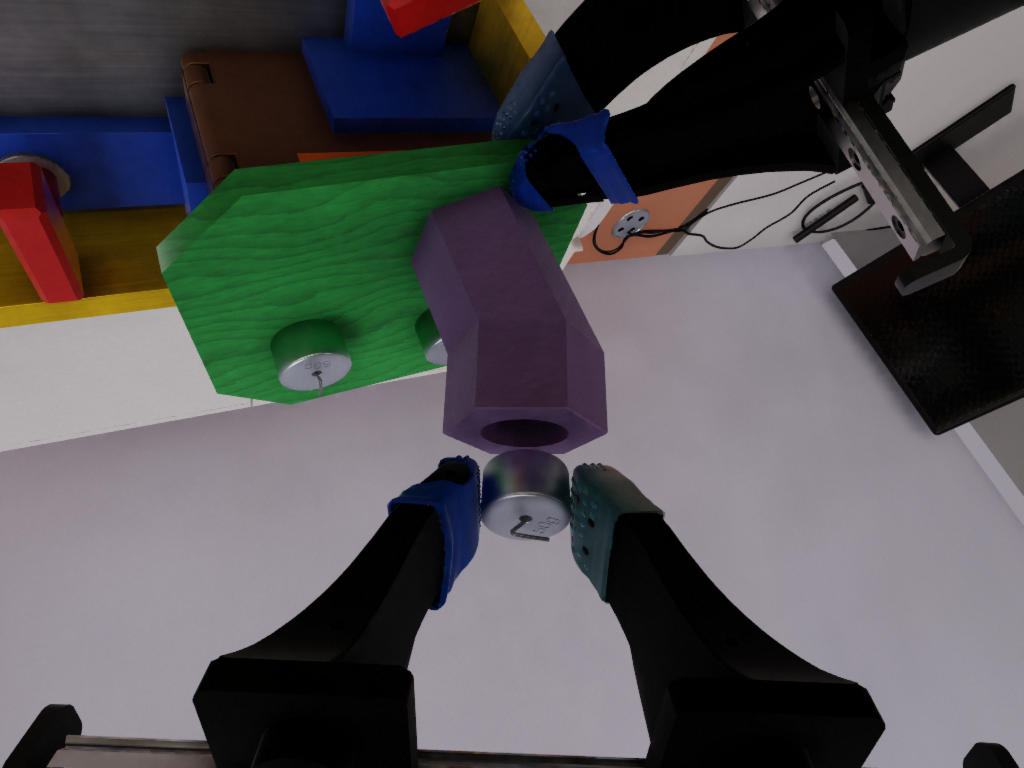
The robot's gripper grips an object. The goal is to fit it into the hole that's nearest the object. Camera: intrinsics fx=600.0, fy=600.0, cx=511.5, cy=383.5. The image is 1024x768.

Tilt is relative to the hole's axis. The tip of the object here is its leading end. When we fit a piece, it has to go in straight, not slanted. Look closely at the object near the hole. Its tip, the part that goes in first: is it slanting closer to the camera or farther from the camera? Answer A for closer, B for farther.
B
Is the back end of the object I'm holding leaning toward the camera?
Yes.
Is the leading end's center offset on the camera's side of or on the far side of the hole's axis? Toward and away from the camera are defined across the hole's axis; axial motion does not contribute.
Far side
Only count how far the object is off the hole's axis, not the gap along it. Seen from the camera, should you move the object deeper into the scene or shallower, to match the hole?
Shallower
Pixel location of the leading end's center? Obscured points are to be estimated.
(525, 473)
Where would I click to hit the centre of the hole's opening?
(524, 434)
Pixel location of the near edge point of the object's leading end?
(526, 447)
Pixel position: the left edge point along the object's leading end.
(483, 473)
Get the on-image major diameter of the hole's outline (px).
88 px
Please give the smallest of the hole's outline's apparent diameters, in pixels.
28 px
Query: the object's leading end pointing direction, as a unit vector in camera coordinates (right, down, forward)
[0.02, -0.72, 0.69]
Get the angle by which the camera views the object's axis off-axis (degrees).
55°
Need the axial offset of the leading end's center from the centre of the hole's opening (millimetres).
10 mm
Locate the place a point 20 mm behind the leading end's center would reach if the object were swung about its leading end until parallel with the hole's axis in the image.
(525, 545)
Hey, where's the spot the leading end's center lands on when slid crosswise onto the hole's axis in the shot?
(524, 469)
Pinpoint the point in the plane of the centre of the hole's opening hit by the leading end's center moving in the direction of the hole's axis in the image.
(526, 439)
